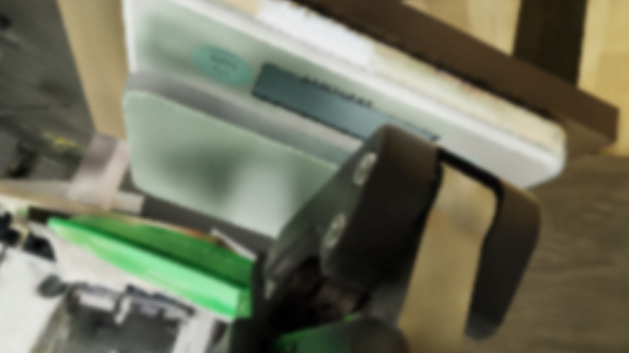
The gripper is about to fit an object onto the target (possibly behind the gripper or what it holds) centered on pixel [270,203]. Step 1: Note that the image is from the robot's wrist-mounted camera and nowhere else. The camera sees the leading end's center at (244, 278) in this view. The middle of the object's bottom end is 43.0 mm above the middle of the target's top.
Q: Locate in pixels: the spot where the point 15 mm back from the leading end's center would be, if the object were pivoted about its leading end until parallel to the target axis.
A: (234, 308)
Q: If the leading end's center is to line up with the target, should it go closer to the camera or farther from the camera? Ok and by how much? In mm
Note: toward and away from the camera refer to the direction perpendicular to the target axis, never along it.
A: Unclear from this view: somewhere between 0.0 mm and 19.0 mm farther. A closer look or another angle would help.
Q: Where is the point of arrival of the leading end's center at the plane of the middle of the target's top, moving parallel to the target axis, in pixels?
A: (269, 199)
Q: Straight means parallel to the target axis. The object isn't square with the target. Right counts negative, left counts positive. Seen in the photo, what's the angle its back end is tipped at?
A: 6°
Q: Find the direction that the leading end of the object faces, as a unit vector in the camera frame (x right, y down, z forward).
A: [0.37, -0.88, 0.31]
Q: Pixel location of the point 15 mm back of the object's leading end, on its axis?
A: (231, 306)
